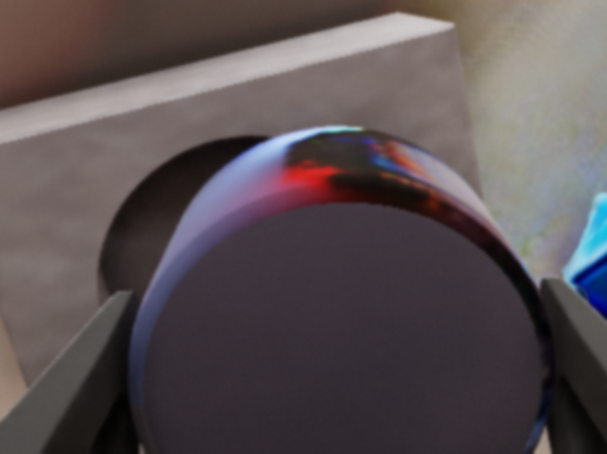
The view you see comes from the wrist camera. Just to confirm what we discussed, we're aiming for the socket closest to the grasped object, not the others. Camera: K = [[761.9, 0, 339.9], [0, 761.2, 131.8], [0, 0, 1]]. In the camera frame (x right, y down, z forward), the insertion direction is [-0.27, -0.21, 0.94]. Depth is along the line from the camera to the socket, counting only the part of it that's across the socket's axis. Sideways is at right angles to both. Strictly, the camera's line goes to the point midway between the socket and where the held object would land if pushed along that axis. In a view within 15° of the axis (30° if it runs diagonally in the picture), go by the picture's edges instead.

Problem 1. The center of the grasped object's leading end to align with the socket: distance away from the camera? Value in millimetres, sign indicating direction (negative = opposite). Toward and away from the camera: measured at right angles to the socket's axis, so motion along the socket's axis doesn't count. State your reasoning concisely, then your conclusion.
Leading end at [336, 290], socket at [246, 274]
Gap along the axis ≈ 32.5 mm
Pushed straight in, it lands at [297, 232]
Its miss has a component of 12.5 px towards the camera
Scale that way ≈ 3.99 px/mm
Offset = 12.5 / 3.99 = 3.1 mm
So: 3.1

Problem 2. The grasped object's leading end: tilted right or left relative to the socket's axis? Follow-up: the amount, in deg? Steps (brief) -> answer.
Leading end at [336, 290]
30 mm back along its center line: [343, 376]
If it were straight, that would be at [388, 370]
The difference has a component of 43.0 px left
At about 6.59 px/mm, that's 43.0 / 6.59 = 6.5 mm
Its rear end leans asin(6.5 / 30) = 13° that way, so its leading end points right
So: right, 13 deg
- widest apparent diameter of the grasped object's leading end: 338 px
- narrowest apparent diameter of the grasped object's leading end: 311 px
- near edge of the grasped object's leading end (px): [263, 141]
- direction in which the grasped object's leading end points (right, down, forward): [-0.04, -0.23, 0.97]
